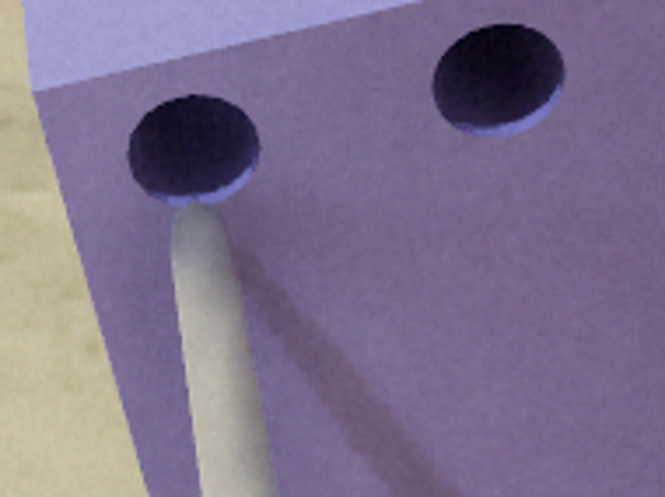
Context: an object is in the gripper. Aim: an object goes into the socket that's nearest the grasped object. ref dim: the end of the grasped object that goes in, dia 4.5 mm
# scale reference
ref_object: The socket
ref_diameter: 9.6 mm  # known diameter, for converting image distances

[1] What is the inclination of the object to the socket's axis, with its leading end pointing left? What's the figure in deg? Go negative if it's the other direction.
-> 0
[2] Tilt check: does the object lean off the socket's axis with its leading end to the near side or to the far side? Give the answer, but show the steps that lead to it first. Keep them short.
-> If it were straight, the object would be seen about 34° from end-on
It's seen about 22° from end-on
Its rear end leans 34 - 22 = 12° to the near side, so its leading end points to the far side
Answer: Far side
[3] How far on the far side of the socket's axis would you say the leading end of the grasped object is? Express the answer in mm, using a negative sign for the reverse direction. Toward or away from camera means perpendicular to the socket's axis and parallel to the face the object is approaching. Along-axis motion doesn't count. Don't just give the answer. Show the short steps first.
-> Leading end at (195, 207), socket at (193, 151)
Gap along the axis ≈ 0.3 mm
Pushed straight in, it lands at (195, 204)
Its miss has a component of 52.8 px to the far side
Scale that way ≈ 11.39 px/mm
Offset = 52.8 / 11.39 = 4.6 mm
Answer: +4.6
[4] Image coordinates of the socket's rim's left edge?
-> (127, 162)
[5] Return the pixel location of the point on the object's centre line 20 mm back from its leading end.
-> (212, 316)
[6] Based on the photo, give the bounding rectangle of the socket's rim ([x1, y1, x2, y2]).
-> [126, 94, 261, 207]
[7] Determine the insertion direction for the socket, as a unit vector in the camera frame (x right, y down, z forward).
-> [-0.01, -0.55, 0.83]
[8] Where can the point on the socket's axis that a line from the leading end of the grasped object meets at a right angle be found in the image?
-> (194, 153)
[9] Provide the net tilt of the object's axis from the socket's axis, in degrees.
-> 12
